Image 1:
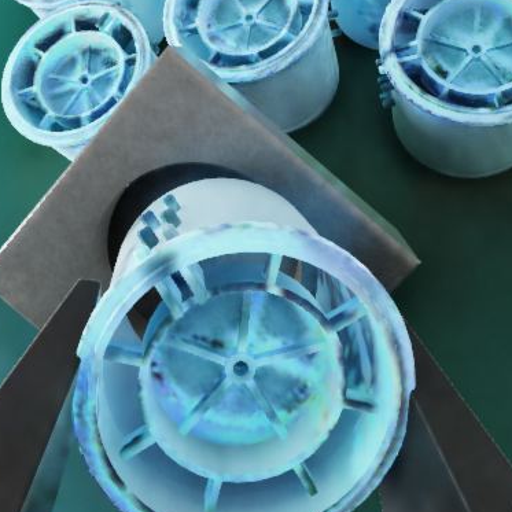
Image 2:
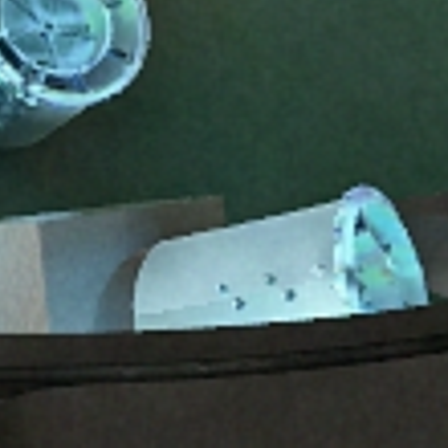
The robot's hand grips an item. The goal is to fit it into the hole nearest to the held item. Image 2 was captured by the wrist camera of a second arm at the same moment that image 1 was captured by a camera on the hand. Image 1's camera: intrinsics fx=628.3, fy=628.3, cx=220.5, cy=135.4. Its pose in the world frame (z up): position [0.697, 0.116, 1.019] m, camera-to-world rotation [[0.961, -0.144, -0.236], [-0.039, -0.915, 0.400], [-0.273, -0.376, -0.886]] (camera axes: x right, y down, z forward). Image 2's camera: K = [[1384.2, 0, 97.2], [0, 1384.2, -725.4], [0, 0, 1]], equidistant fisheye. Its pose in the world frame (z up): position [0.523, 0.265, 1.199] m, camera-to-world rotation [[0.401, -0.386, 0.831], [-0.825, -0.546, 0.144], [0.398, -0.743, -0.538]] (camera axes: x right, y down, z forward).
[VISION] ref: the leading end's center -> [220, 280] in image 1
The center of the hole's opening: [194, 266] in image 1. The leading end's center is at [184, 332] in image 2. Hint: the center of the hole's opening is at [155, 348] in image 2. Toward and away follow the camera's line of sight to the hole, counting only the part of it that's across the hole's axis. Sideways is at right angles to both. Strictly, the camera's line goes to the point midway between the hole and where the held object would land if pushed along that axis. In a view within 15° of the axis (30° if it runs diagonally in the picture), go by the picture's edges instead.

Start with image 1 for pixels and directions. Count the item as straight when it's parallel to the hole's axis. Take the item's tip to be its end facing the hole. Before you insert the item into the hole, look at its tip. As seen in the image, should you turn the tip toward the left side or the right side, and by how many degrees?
The right side, 8.6 degrees
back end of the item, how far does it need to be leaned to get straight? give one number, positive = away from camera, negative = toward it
+3.4°
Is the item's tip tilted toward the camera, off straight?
No.
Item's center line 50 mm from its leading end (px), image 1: [243, 382]
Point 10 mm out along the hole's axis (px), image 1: [189, 280]
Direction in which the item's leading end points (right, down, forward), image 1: [-0.08, -0.11, 0.99]
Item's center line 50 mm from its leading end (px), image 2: [373, 294]
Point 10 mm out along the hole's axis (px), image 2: [190, 348]
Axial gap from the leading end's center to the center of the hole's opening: 5 mm
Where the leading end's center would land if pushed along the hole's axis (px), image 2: [168, 333]
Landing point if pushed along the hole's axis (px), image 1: [221, 273]
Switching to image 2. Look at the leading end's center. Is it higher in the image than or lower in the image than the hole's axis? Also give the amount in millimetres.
Higher, 4 mm
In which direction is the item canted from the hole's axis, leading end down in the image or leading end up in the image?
Down
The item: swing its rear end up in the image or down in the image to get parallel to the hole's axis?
Down
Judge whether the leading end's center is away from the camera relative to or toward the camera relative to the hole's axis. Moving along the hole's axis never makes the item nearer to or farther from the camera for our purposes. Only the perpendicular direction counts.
Away
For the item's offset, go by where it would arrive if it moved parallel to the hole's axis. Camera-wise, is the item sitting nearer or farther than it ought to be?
farther
